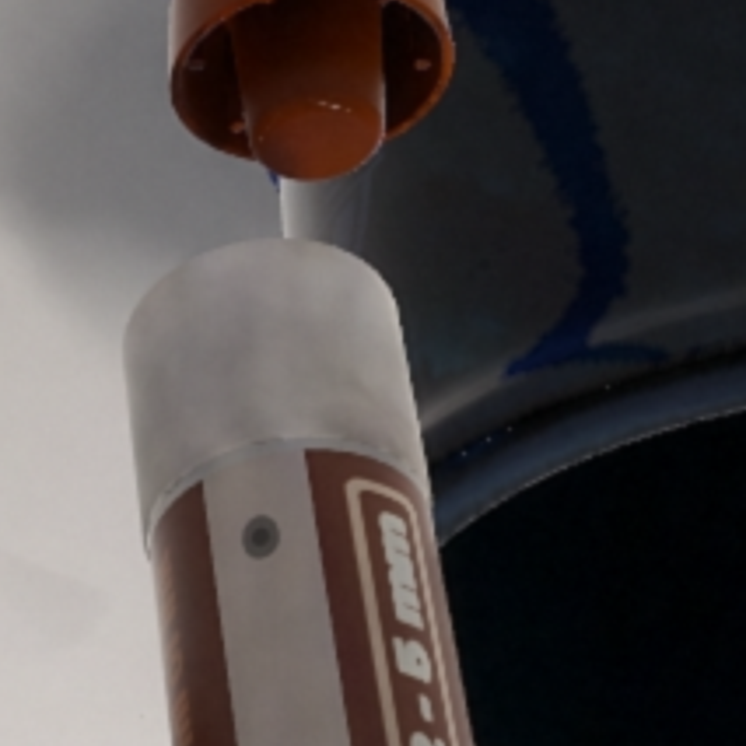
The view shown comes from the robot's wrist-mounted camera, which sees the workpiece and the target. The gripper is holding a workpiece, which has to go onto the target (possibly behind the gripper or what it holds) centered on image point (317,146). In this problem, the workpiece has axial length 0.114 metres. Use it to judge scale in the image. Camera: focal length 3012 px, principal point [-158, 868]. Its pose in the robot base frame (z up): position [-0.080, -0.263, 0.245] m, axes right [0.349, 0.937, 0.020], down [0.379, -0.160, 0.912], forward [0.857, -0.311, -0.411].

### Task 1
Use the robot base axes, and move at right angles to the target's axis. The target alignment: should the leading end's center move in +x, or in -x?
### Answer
-x
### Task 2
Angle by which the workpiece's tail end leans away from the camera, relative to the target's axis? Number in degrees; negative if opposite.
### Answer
-8
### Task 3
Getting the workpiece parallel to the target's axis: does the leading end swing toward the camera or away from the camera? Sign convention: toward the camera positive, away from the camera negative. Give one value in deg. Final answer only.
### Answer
8
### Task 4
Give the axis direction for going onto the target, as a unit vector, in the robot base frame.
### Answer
[0.00, 0.00, -1.00]
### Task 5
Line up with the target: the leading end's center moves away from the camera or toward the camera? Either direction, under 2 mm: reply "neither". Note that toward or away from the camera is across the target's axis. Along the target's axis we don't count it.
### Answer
toward
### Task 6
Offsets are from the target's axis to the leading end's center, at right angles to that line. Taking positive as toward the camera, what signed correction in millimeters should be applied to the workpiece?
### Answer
+2.8 mm
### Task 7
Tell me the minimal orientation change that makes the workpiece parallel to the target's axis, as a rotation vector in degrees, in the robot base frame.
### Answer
[4, 7, 0]
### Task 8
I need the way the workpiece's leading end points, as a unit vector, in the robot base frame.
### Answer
[0.13, -0.07, -0.99]
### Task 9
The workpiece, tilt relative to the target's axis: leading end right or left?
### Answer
left
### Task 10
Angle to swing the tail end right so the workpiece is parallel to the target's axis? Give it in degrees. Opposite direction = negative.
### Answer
-3
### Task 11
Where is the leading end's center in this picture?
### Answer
[258, 333]
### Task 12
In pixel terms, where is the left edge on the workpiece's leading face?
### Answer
[121, 355]
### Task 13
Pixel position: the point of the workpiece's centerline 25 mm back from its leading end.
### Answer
[305, 643]
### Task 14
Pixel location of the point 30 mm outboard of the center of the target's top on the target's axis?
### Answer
[359, 544]
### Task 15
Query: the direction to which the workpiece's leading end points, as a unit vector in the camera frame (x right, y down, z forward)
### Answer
[-0.04, -0.84, 0.54]
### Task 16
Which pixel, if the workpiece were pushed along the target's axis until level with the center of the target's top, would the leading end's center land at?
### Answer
[244, 182]
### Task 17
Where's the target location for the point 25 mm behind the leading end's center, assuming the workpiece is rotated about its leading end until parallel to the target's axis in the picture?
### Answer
[289, 675]
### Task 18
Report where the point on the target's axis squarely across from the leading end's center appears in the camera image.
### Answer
[333, 299]
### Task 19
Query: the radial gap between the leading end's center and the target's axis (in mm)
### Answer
5.7 mm
